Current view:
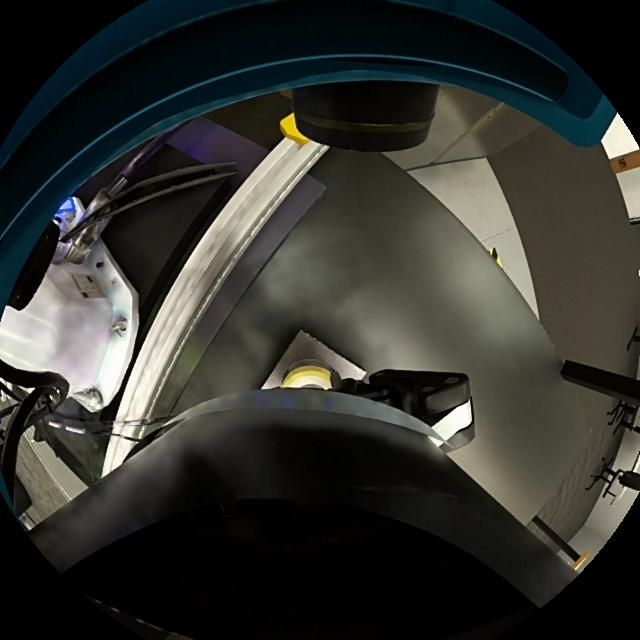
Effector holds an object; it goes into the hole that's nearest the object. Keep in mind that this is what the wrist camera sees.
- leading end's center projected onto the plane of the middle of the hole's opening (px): (310, 384)
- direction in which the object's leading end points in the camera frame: [-0.01, -0.07, 1.00]
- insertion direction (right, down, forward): [-0.10, -0.10, 0.99]
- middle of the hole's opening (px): (310, 383)

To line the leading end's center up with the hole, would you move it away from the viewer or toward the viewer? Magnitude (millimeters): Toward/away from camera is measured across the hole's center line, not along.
toward, 0.2 mm
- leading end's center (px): (311, 391)
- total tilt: 5.2°
